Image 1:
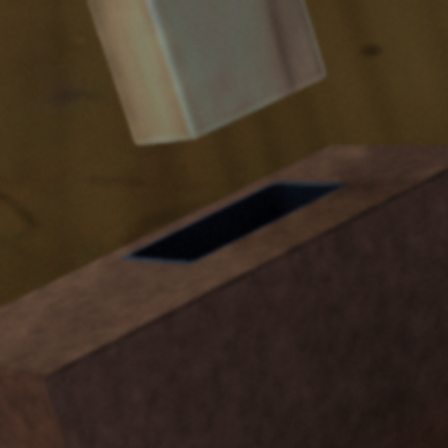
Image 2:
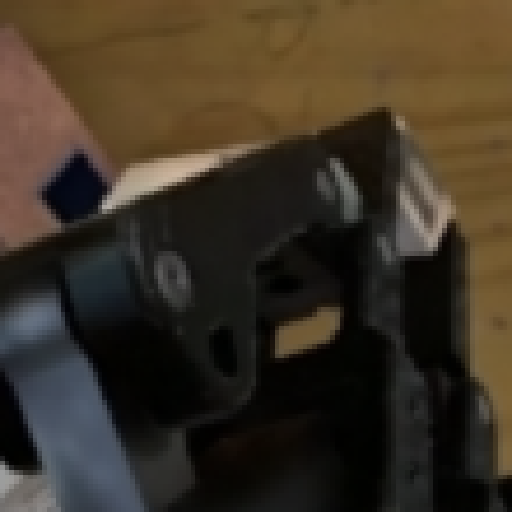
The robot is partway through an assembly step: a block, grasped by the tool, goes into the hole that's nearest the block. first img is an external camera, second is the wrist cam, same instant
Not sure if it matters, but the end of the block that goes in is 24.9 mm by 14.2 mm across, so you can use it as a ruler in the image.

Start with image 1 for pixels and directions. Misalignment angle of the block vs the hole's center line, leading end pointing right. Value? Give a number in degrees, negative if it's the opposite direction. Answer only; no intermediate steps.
1

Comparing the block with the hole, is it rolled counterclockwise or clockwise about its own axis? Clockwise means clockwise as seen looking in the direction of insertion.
counterclockwise

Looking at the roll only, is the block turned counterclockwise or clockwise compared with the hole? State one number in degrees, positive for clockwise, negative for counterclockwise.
-3

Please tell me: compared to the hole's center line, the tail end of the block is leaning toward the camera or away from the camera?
away
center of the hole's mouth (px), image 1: (234, 221)
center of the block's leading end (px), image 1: (232, 112)
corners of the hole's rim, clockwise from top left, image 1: (127, 256), (272, 184), (341, 186), (192, 261)
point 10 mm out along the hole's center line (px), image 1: (213, 152)
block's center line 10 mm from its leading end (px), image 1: (209, 42)
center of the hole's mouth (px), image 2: (92, 213)
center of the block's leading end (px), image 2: (144, 224)
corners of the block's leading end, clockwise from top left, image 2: (129, 164), (186, 239), (158, 284), (97, 208)
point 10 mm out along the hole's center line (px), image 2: (120, 210)
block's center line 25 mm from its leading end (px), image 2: (225, 213)
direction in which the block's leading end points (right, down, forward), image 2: [-0.82, 0.18, 0.55]
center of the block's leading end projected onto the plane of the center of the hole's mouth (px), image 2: (104, 228)
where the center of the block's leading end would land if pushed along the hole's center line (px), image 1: (260, 207)

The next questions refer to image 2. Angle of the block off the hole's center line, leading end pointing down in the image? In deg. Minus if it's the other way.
1
